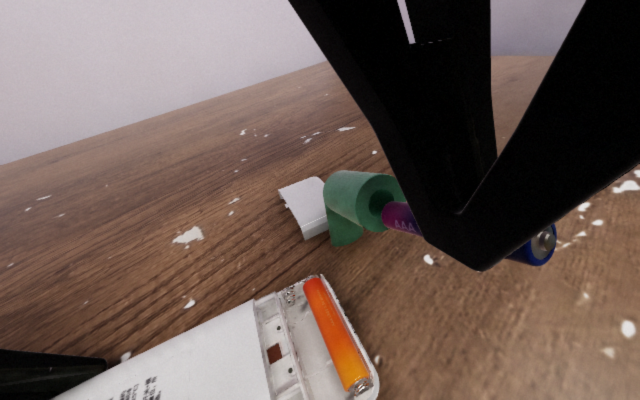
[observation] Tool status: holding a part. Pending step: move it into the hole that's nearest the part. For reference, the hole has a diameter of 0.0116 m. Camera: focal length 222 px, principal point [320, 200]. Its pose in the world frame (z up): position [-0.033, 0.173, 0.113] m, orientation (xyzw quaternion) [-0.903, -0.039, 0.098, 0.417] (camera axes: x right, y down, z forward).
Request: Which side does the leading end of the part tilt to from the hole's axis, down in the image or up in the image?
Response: down

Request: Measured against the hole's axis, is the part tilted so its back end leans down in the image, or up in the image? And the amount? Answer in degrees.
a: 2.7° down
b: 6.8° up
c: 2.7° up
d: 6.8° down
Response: b

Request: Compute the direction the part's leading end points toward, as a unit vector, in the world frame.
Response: [-0.54, 0.68, -0.50]

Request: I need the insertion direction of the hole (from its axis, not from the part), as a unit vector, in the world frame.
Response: [-0.50, 0.75, -0.42]

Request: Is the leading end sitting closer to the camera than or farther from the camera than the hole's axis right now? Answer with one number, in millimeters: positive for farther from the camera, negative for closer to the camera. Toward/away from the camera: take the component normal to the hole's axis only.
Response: +1.9

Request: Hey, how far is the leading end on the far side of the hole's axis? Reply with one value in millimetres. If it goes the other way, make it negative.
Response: +1.9
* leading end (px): [391, 214]
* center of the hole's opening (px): [381, 203]
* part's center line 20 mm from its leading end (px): [437, 222]
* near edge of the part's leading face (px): [380, 211]
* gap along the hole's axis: 5.4 mm
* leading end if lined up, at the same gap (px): [390, 206]
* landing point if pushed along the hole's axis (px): [383, 211]
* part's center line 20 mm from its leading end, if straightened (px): [434, 230]
